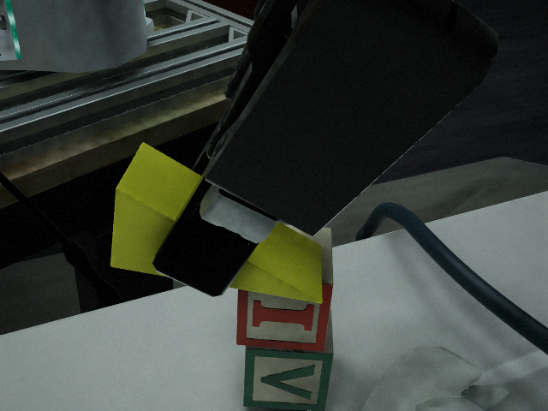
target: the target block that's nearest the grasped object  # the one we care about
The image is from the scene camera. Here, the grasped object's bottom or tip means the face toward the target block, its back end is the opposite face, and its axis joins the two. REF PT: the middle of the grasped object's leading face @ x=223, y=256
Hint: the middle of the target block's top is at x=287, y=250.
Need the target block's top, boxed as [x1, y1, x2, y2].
[237, 220, 334, 285]

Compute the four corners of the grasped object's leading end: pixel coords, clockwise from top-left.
x=136, y=213, x=321, y=246, x=321, y=304, x=109, y=267

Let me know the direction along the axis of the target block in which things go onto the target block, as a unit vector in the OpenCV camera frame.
[-0.05, 0.83, 0.56]

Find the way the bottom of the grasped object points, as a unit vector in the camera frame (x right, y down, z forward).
[-0.17, 0.85, 0.50]

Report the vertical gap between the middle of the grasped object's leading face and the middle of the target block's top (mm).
7 mm

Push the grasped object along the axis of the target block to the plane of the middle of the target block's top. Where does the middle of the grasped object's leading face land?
x=223, y=273

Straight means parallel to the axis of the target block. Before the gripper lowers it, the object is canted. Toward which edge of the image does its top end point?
Right

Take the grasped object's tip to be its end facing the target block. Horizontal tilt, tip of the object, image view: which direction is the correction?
Right

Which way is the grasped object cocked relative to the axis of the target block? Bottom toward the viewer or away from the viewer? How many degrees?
toward, 3.7 degrees

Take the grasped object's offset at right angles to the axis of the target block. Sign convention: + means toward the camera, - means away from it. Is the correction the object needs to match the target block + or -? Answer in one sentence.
The correction is -.

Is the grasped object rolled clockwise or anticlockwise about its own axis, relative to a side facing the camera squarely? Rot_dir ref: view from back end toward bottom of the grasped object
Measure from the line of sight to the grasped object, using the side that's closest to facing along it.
clockwise
